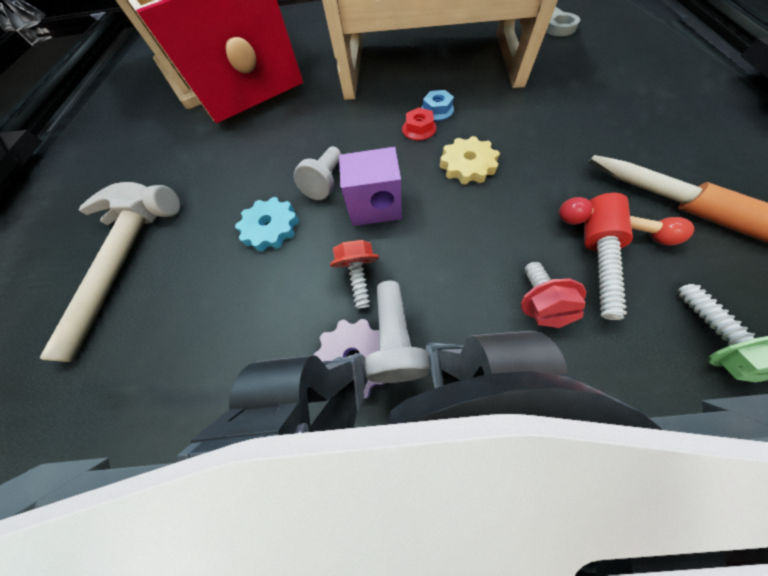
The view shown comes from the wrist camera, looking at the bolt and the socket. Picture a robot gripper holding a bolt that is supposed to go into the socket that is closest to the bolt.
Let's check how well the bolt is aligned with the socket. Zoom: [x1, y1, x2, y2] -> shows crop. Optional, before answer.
[250, 110, 550, 410]
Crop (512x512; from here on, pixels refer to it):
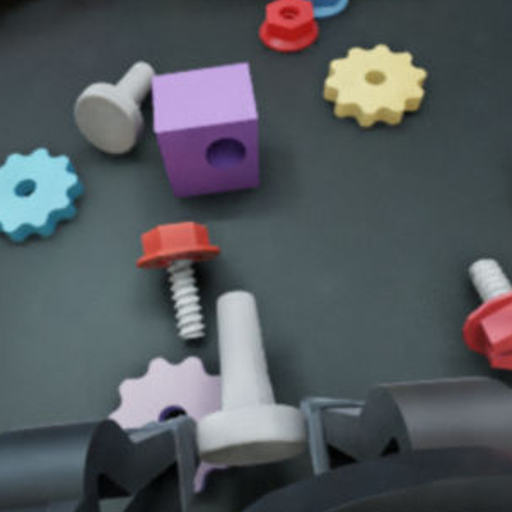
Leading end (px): (235, 301)
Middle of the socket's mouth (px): (225, 153)
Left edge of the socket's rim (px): (205, 156)
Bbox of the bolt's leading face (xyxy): [216, 290, 255, 311]
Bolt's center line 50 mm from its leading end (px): (251, 437)
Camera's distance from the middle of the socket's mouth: 20.3 cm
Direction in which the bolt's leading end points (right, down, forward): [-0.09, -0.85, 0.52]
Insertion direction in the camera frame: [-0.10, -0.90, 0.42]
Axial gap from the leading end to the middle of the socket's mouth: 76.1 mm
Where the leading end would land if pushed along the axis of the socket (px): (216, 148)

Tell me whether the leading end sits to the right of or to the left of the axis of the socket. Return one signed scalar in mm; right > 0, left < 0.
-3.6

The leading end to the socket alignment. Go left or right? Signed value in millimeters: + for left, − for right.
-3.6

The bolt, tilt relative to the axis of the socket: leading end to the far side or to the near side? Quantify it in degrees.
Far side, 7.0 degrees

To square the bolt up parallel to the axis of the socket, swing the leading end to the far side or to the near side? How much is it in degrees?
Near side, 7.0 degrees

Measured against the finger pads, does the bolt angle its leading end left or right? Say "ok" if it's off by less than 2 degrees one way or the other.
ok

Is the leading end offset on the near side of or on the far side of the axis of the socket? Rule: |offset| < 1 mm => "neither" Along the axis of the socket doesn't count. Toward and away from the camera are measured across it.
Near side

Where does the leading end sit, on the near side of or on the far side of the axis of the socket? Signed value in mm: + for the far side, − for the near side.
-4.3
